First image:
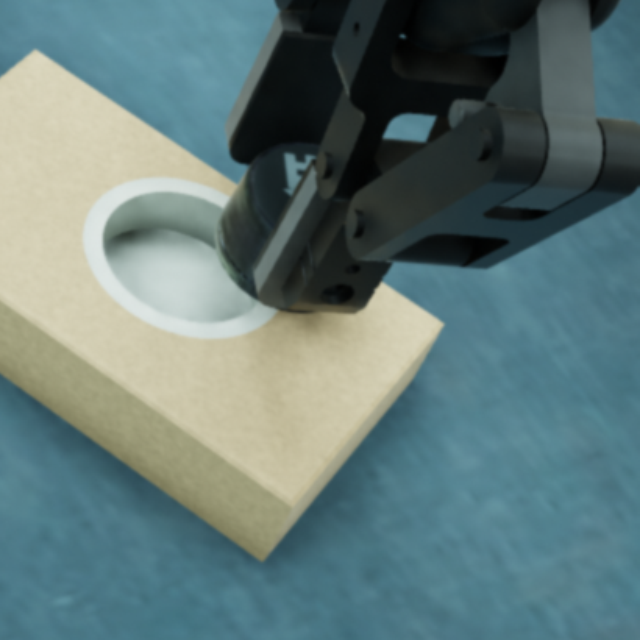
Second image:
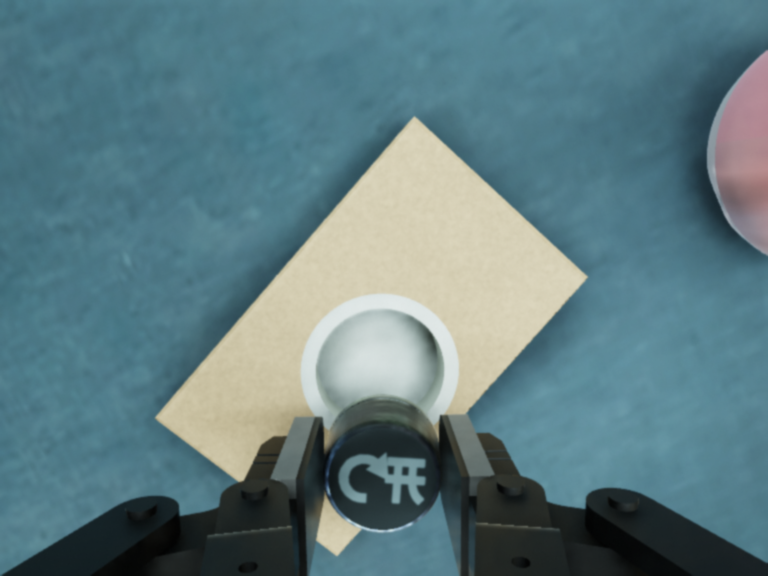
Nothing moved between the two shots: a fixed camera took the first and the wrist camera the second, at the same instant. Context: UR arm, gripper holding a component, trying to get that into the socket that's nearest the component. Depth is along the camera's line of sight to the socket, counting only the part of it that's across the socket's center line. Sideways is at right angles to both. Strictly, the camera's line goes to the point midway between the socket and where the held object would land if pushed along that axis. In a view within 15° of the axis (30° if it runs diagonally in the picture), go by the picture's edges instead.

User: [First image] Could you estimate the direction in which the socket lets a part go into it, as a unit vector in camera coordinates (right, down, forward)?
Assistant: [-0.24, 0.66, 0.71]

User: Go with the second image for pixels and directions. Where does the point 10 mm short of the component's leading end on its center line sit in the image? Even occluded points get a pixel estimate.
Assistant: [382, 463]

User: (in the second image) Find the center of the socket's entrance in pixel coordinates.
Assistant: [380, 372]

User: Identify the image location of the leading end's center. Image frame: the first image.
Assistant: [285, 253]

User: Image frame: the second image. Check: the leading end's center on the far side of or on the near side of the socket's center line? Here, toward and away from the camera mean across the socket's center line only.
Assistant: far side

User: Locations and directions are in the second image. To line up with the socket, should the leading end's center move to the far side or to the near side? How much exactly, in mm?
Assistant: near side, 20.1 mm

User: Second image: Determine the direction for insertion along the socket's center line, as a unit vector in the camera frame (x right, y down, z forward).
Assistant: [-0.08, -0.15, 0.99]

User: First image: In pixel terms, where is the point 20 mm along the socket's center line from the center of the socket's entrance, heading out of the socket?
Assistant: [215, 188]

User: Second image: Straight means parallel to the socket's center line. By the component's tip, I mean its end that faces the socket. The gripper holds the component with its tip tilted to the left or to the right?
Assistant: The tip is tilted to the right.

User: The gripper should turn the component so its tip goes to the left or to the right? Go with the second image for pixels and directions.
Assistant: So the tip goes to the left.

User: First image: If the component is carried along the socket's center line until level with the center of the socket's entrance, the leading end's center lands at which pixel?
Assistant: [280, 262]

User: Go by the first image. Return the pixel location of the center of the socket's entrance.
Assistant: [186, 255]

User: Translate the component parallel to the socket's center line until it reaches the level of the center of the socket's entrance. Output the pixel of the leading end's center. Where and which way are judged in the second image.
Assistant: [381, 443]

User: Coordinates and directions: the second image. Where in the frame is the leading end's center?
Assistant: [382, 447]

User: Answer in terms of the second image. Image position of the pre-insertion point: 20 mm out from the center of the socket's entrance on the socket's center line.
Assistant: [386, 395]

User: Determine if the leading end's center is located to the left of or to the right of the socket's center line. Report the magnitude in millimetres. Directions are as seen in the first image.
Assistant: right, 18.1 mm

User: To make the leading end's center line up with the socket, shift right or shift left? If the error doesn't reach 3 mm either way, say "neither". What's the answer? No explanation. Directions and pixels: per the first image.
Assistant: left
